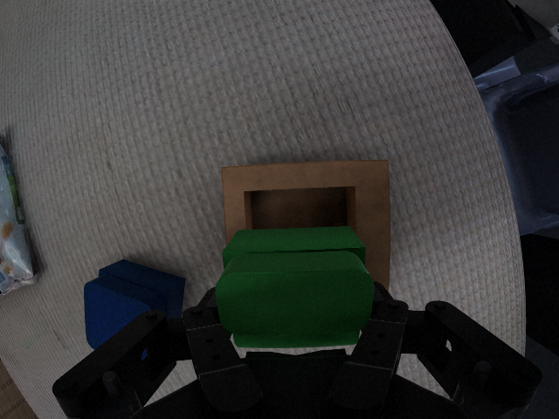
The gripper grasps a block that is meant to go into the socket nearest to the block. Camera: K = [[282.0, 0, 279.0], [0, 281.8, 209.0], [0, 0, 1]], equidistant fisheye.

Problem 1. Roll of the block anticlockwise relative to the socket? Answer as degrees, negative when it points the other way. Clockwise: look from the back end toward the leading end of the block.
-1

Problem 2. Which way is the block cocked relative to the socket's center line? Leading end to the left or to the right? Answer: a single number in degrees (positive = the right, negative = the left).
+1

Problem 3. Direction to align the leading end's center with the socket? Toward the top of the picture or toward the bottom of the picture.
Up

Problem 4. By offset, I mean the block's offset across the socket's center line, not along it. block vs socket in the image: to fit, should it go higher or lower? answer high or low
high

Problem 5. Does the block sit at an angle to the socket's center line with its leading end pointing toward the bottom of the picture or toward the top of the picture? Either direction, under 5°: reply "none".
Up
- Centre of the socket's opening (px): (302, 244)
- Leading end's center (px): (295, 279)
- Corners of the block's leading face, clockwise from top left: (237, 229), (349, 225), (346, 321), (247, 324)
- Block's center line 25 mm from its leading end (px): (295, 300)
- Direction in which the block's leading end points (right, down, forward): [0.05, -0.19, 0.98]
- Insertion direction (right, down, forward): [0.03, -0.07, 1.00]

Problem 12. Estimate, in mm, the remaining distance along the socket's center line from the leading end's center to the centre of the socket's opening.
Hard to tell when looking along the axis: roughly 5 to 23 mm. A side view would settle it.
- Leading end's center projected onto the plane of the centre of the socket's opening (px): (295, 275)
